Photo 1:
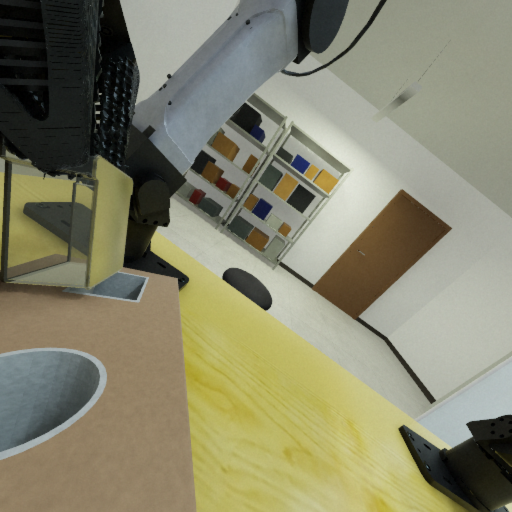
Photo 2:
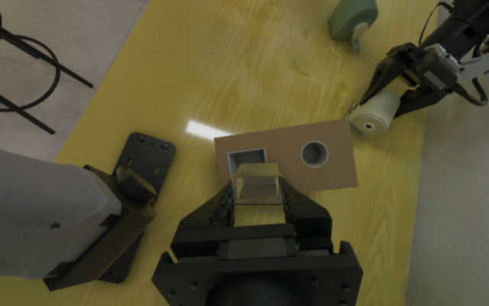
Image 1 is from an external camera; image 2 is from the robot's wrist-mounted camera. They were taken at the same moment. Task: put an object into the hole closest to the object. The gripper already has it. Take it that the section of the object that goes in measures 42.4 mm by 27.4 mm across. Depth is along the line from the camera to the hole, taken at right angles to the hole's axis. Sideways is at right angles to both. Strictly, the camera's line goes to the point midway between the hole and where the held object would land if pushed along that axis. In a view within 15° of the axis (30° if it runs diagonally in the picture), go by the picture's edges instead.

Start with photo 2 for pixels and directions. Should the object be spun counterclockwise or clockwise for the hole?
Counterclockwise
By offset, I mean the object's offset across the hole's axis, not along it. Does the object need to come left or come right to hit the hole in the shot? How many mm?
Left, 15.0 mm
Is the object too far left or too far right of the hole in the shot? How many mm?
Right, 15.0 mm
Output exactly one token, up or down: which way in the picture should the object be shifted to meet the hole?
up
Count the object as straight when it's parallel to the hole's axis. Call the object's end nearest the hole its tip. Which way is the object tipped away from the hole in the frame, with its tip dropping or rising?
rising
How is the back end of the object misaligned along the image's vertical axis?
Tilted down
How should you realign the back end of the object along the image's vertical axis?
Tilt it up
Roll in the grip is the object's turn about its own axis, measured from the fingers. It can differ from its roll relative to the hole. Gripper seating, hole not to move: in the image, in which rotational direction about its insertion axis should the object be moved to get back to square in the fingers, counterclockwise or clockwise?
Counterclockwise
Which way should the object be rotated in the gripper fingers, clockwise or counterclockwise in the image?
Counterclockwise
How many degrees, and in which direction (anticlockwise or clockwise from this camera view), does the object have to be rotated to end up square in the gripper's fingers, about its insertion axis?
5°, anticlockwise
